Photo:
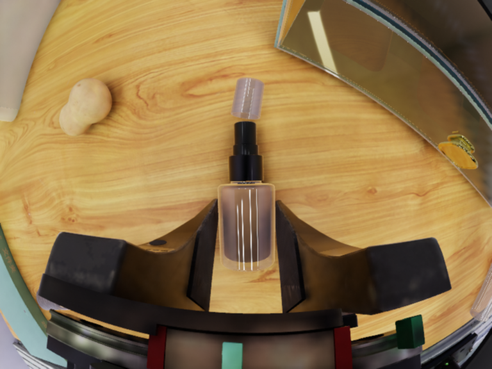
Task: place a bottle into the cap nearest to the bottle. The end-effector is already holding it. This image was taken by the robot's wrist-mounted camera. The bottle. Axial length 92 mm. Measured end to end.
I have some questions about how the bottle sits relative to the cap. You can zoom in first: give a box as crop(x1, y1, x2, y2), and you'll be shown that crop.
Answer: crop(180, 90, 310, 220)
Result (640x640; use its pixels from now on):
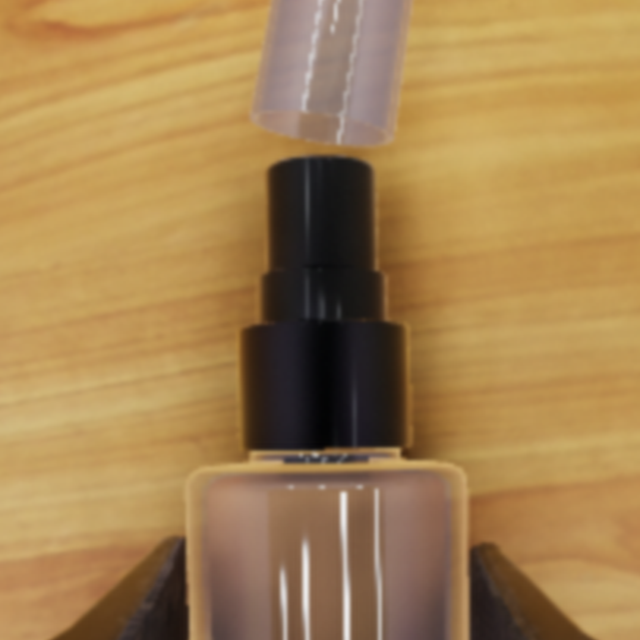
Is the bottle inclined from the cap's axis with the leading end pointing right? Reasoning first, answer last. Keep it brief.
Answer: Leading end at (320, 166)
50 mm back along its center line: (327, 543)
If it were straight, that would be at (264, 536)
The difference has a component of 62.5 px right
At about 7.53 px/mm, that's 62.5 / 7.53 = 8.3 mm
Its tail end leans asin(8.3 / 50) = 10° that way, so its leading end points left
Final answer: no
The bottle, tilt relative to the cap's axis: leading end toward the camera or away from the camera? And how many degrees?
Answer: away, 4°
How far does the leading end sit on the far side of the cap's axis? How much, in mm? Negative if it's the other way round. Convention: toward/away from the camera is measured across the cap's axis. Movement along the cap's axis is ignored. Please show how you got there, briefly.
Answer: Leading end at (320, 166), cap at (321, 129)
Gap along the axis ≈ 5.1 mm
Pushed straight in, it lands at (325, 130)
Its miss has a component of 0.8 px away from the camera
Scale that way ≈ 1.53 px/mm
Offset = 0.8 / 1.53 = 0.5 mm
Final answer: 0.5
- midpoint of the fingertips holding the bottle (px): (329, 526)
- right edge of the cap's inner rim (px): (387, 139)
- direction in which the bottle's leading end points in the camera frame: [-0.02, -1.00, -0.03]
